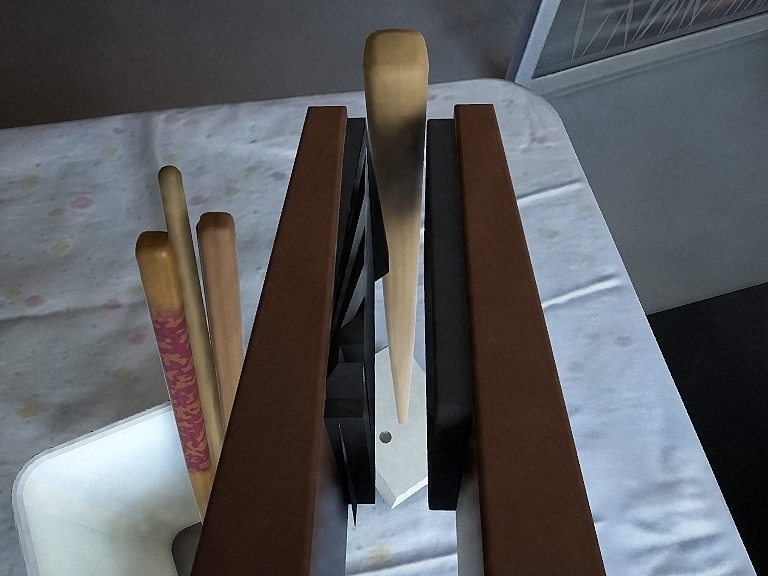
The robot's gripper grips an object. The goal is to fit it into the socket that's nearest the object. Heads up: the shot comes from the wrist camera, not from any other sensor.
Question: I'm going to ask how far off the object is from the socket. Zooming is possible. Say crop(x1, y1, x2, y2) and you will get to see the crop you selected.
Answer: crop(350, 370, 450, 470)
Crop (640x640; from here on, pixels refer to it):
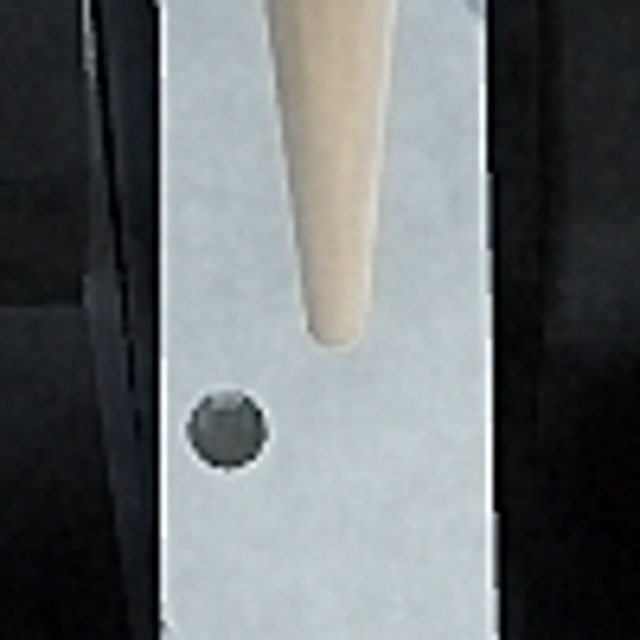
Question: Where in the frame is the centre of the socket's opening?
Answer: [227, 430]
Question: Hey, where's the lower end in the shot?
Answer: [336, 322]
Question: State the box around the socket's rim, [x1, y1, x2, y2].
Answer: [187, 390, 266, 469]
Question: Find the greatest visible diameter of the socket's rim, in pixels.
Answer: 81 px
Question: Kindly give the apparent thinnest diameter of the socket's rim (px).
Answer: 78 px
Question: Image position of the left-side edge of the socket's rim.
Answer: [186, 429]
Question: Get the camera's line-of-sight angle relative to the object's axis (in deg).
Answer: 9°
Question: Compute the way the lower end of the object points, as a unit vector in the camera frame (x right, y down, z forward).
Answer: [0.03, 0.35, 0.94]
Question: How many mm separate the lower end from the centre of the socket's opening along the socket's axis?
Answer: Hard to tell from nearly end-on: roughly 0 to 26 mm. A look from the side would help.
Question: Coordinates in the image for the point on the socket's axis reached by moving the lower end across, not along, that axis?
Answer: [245, 369]
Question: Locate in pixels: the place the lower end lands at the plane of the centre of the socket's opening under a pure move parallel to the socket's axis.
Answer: [313, 385]
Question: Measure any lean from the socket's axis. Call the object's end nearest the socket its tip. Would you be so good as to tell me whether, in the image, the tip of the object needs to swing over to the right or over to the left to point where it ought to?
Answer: It needs to swing 6° over to the left.
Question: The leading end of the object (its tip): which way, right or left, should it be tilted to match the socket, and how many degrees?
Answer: Left, 6°
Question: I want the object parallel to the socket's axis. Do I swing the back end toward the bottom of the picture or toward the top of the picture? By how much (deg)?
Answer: up, 6°
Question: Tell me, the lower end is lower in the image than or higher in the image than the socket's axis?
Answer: higher
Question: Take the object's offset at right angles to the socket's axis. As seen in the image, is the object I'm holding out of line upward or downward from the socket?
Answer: upward
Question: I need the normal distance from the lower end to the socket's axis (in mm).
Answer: 7.4 mm
